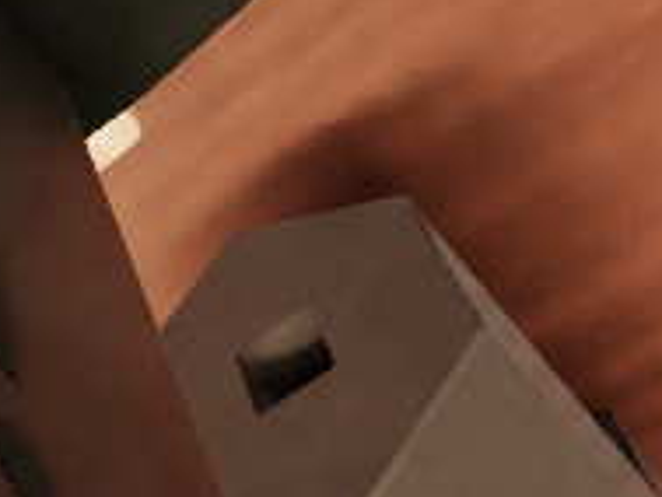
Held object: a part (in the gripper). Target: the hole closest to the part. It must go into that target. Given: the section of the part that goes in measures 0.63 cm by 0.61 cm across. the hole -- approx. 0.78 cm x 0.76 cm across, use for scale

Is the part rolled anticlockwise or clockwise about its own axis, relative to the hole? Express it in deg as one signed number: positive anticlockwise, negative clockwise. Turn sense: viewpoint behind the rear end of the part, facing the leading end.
1

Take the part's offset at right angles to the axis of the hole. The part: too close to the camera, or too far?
Too close

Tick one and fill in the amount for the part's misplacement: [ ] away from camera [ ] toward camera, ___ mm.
Toward camera, 0.8 mm

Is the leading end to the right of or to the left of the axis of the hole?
Right

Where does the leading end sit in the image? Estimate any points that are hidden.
(108, 138)

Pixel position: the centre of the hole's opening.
(283, 359)

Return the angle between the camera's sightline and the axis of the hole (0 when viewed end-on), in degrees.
54 degrees

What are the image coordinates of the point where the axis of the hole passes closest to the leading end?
(97, 141)

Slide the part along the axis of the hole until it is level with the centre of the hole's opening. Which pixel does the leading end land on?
(295, 357)

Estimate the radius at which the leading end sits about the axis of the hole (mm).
1.2 mm
